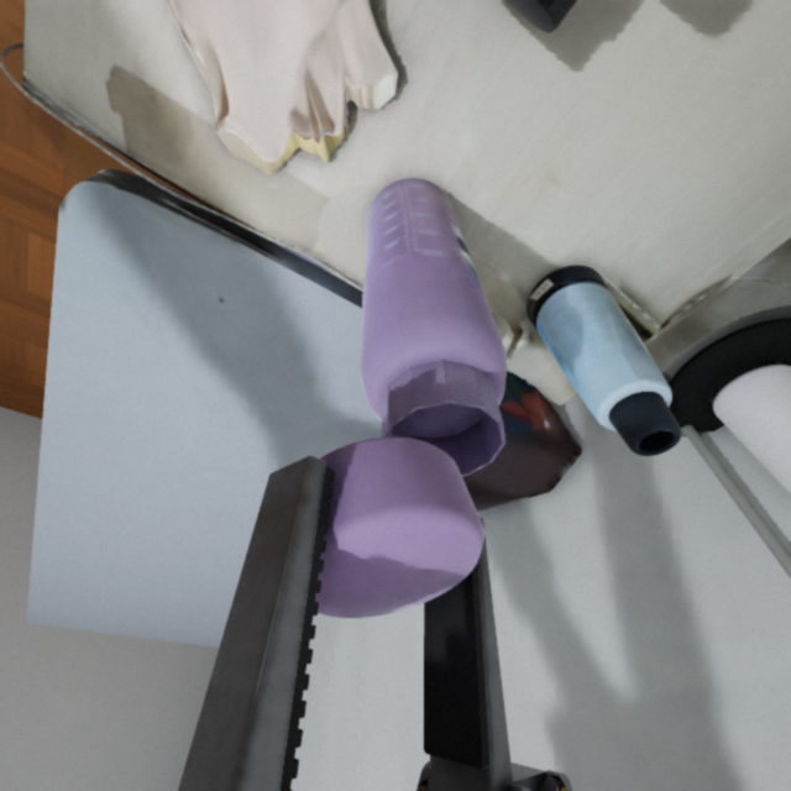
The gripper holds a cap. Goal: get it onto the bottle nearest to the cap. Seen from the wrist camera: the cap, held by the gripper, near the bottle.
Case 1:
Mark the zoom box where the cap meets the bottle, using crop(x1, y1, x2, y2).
crop(160, 250, 600, 690)
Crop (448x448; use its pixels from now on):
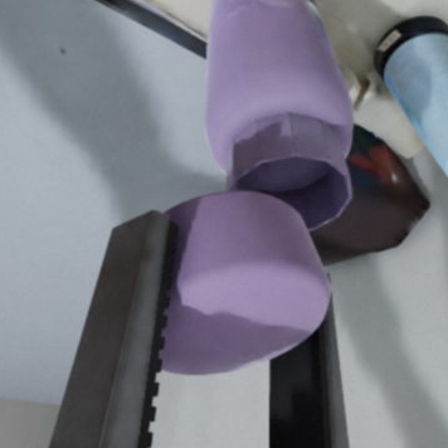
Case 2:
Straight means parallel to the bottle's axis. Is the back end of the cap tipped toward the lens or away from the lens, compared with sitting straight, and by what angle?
Toward the lens, 2°
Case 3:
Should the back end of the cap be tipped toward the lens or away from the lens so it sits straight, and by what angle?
Away from the lens, 2°
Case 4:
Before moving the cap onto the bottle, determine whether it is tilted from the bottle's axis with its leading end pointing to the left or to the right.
left
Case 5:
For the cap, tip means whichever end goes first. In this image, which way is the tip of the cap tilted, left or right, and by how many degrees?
Left, 11 degrees
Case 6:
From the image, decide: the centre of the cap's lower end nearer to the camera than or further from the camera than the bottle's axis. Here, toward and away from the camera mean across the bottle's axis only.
nearer
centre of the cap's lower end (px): [219, 250]
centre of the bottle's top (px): [289, 198]
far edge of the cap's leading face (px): [228, 294]
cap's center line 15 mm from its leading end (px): [229, 293]
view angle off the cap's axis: 56°
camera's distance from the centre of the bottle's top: 16.2 cm
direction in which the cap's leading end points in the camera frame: [-0.22, -0.64, 0.73]
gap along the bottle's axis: 30.6 mm
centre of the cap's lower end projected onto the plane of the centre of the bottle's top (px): [220, 178]
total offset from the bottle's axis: 29.7 mm
